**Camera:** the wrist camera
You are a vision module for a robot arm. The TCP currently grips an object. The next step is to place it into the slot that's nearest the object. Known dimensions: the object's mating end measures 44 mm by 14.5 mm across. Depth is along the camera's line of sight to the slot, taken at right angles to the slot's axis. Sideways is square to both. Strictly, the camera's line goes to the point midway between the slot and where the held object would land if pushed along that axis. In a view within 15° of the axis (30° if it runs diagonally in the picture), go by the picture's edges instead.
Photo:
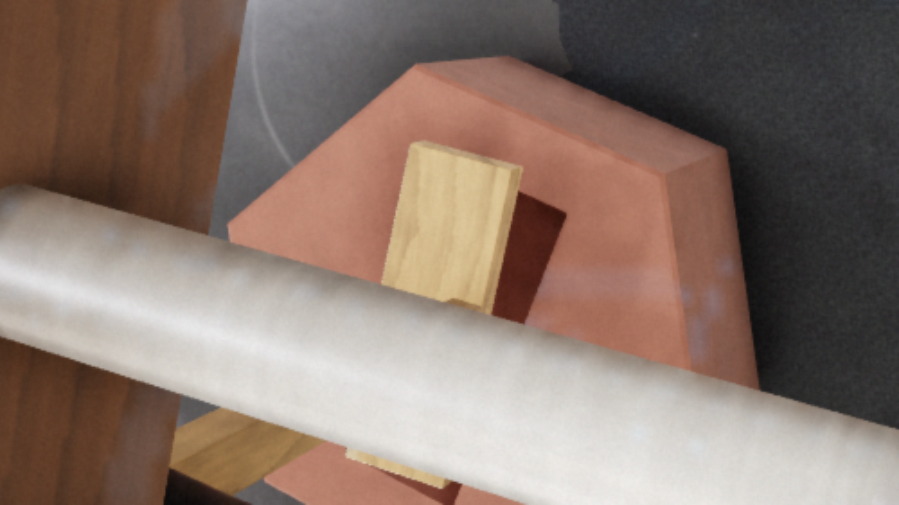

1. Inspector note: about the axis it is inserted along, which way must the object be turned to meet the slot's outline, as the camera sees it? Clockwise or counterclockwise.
clockwise
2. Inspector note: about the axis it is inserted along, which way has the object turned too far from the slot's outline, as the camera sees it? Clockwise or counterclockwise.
counterclockwise
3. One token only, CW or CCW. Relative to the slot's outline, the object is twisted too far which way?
CCW
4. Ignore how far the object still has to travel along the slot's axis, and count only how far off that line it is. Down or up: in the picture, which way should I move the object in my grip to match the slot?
down
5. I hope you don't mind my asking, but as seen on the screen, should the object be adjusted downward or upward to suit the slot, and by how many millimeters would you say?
Downward, 4.1 mm
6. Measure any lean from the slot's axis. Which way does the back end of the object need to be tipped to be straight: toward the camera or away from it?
The back end needs to be tipped away from the camera.
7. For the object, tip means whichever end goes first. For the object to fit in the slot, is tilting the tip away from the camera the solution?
No
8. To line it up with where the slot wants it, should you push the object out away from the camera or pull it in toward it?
Push out
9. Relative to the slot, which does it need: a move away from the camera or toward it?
away
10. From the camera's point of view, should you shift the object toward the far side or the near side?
The far side
